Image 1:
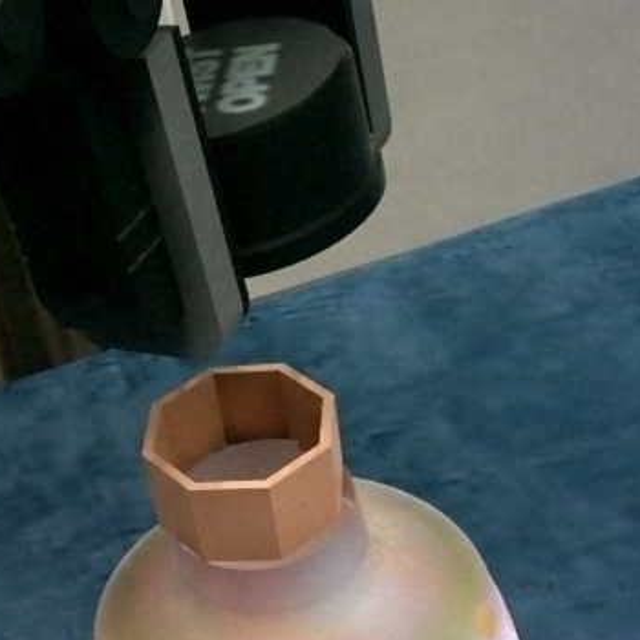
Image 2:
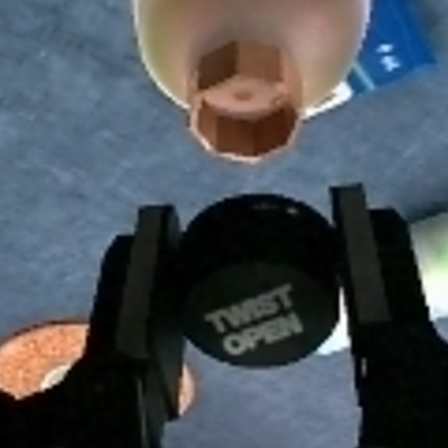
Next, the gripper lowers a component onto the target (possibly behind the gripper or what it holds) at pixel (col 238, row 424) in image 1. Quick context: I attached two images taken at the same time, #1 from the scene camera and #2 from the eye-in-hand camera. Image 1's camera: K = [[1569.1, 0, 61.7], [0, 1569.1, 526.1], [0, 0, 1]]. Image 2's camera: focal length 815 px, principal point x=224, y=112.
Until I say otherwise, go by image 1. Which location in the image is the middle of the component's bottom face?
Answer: x=249, y=205
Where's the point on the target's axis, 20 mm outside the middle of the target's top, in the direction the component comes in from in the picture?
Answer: x=216, y=306
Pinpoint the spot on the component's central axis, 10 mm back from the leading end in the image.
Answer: x=230, y=131
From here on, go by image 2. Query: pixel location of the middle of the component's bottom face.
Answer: x=259, y=254
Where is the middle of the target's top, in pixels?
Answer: x=246, y=121
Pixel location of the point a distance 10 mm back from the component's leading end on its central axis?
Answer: x=259, y=291
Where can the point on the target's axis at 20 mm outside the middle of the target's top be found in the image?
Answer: x=246, y=182
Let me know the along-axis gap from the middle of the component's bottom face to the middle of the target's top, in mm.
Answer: 35 mm
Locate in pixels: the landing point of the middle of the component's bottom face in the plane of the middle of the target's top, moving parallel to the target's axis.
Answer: x=257, y=139
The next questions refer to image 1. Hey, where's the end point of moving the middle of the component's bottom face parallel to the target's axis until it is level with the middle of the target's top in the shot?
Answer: x=283, y=425
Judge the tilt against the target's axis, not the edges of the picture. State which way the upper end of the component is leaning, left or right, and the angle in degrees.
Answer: Left, 5 degrees
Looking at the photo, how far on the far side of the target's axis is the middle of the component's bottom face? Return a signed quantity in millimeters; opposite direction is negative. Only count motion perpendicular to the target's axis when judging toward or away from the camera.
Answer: -2
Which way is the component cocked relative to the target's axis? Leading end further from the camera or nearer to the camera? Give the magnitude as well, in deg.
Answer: Nearer, 4°
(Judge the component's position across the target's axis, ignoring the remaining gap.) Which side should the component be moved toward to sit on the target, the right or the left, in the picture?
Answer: left
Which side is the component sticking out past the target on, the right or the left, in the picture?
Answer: right
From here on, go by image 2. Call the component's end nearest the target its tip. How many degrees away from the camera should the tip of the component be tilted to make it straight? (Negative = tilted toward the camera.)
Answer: -6°
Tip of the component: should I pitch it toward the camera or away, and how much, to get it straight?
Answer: Toward, 6°
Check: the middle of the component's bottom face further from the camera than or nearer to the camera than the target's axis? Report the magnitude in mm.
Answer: Further, 6 mm
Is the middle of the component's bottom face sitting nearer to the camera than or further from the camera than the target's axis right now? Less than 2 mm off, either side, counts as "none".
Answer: Further
